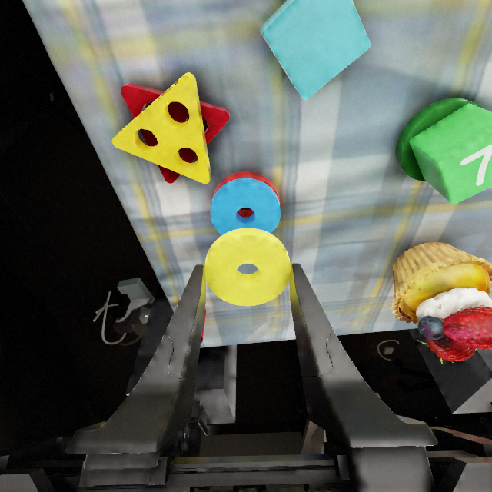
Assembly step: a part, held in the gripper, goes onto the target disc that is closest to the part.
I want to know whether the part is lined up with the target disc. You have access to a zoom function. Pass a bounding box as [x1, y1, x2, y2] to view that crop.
[150, 160, 350, 360]
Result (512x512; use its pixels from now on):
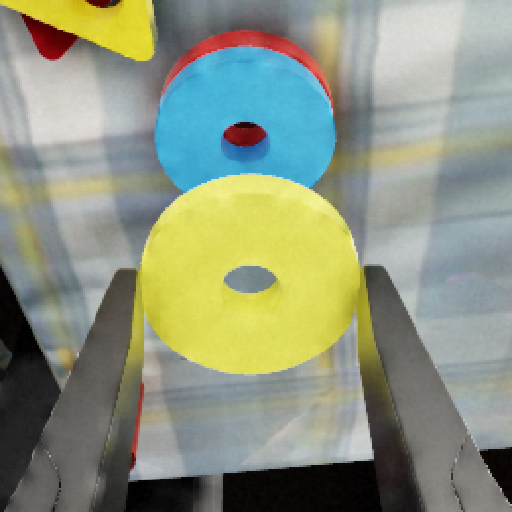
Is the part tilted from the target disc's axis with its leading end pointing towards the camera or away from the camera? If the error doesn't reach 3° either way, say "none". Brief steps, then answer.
Leading end at (249, 269)
10 mm back along its center line: (250, 297)
If it were straight, that would be at (250, 305)
The difference has a component of 6.6 px towards the camera
At about 3.52 px/mm, that's 6.6 / 3.52 = 1.9 mm
Its back end leans asin(1.9 / 10) = 11° that way, so its leading end points away from the camera
So: Away
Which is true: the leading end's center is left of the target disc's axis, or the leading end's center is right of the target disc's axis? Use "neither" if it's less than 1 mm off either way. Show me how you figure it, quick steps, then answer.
Leading end at (249, 269), target disc at (245, 143)
Gap along the axis ≈ 38.3 mm
Pushed straight on, it lands at (247, 160)
Its miss has a component of 2.2 px right
Scale that way ≈ 4.07 px/mm
Offset = 2.2 / 4.07 = 0.5 mm
So: neither
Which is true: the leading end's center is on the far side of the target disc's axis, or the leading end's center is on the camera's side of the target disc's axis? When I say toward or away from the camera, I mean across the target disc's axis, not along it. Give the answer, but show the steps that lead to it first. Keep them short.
Leading end at (249, 269), target disc at (245, 143)
Gap along the axis ≈ 38.3 mm
Pushed straight on, it lands at (247, 160)
Its miss has a component of 17.3 px away from the camera
Scale that way ≈ 3.35 px/mm
Offset = 17.3 / 3.35 = 5.2 mm
So: Far side
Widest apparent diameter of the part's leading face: 213 px
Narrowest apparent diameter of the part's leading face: 177 px
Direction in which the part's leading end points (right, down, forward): [-0.01, -0.50, 0.87]
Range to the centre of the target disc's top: 17.1 cm
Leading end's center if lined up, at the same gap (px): (246, 250)
